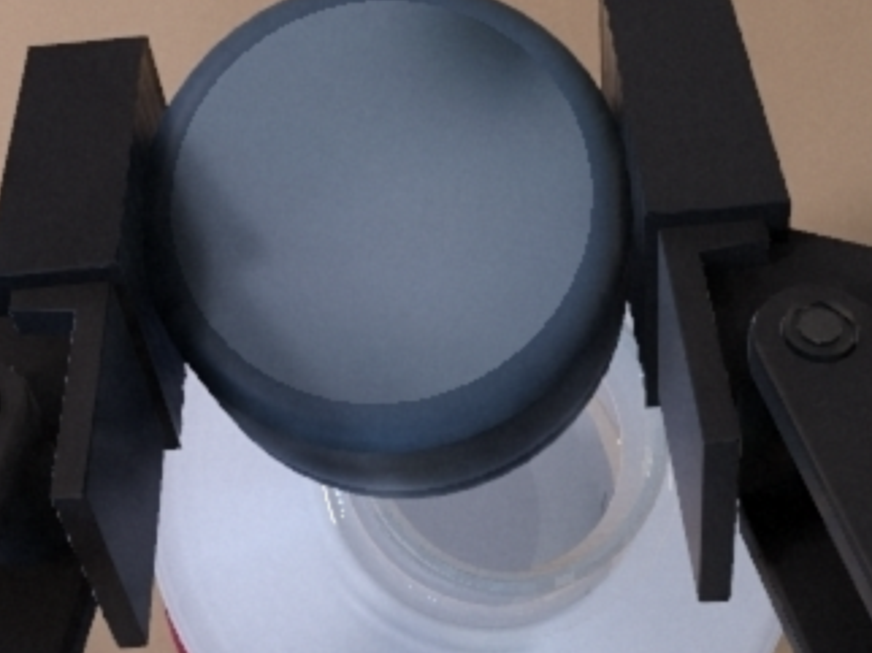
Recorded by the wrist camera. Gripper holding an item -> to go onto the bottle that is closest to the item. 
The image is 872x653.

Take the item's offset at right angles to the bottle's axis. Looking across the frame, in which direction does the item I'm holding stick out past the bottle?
To the left.
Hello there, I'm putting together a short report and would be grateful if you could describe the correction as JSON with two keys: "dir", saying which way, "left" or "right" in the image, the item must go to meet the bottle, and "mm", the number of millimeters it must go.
{"dir": "right", "mm": 9}
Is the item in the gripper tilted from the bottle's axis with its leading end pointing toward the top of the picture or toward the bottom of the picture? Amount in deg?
5.8° down
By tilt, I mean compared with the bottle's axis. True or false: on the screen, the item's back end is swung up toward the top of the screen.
True
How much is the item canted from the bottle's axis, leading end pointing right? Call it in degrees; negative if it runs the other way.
6.8
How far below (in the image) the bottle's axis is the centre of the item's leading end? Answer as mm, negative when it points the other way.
-9
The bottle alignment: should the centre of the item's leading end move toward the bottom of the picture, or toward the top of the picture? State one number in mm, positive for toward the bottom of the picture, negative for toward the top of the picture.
9
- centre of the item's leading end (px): (403, 272)
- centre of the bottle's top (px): (513, 425)
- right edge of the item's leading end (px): (627, 265)
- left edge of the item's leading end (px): (186, 280)
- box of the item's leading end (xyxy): [188, 69, 627, 500]
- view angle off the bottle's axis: 7.5°
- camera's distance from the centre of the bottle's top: 13.0 cm
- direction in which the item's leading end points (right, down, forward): [0.12, 0.41, 0.90]
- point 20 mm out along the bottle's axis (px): (543, 398)
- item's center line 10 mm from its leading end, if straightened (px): (409, 245)
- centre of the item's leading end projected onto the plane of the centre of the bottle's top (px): (396, 311)
